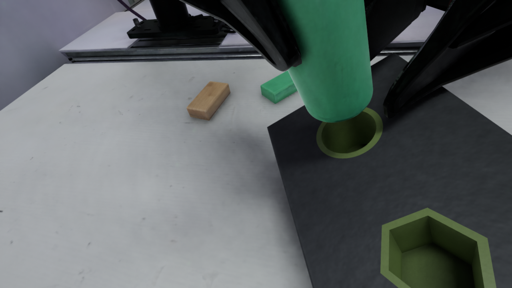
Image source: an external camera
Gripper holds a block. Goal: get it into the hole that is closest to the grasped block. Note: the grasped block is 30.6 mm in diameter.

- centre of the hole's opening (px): (347, 130)
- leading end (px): (337, 96)
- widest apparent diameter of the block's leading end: 69 px
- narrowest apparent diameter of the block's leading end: 50 px
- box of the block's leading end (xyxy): [305, 71, 372, 124]
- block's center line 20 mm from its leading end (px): (328, 65)
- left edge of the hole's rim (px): (321, 141)
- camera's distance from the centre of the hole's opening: 14.8 cm
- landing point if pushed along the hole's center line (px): (356, 137)
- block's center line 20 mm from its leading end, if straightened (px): (322, 63)
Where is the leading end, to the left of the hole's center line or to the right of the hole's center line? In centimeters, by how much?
0.29 cm right
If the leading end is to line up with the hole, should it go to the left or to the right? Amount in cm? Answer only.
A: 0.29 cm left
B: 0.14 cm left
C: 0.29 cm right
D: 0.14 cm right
A
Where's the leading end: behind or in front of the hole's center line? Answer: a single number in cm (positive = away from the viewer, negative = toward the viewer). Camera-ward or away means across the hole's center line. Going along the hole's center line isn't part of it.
-0.75
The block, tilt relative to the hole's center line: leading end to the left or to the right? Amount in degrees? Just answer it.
5 degrees left
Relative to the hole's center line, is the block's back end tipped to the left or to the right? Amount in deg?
5 degrees right
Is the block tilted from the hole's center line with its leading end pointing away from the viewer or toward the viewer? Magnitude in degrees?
9 degrees away
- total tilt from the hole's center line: 10 degrees
